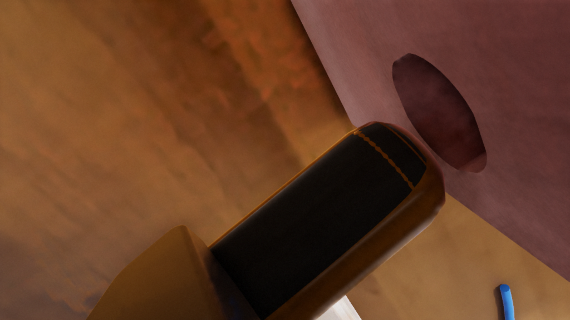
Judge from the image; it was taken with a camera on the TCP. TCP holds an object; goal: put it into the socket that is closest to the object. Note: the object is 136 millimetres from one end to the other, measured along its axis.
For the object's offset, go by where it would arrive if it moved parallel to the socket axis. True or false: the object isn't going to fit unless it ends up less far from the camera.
True
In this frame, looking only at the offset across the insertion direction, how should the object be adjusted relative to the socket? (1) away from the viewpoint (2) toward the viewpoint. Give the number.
2
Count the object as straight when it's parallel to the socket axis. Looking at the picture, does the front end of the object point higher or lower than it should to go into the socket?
higher
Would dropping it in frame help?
No
